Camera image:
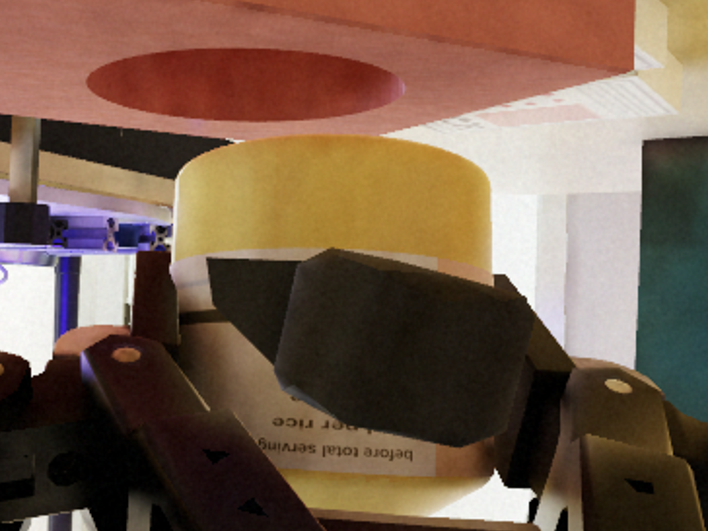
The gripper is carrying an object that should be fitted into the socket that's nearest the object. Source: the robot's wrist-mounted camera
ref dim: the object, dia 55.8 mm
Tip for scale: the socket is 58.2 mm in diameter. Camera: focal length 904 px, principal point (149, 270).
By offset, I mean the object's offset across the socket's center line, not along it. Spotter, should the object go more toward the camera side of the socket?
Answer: No
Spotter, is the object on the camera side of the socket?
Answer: Yes
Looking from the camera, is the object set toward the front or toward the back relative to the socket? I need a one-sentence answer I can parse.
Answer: It is set toward the front.
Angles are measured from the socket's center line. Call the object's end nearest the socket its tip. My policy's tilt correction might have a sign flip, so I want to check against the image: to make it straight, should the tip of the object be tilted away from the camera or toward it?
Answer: The tip should be tilted toward the camera.
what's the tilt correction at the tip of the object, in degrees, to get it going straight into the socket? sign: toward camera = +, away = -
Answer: +7°
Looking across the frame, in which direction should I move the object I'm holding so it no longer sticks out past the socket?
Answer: To the left.
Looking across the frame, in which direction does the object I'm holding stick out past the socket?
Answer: To the right.
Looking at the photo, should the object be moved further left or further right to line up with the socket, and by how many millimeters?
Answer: Further left, 16 mm
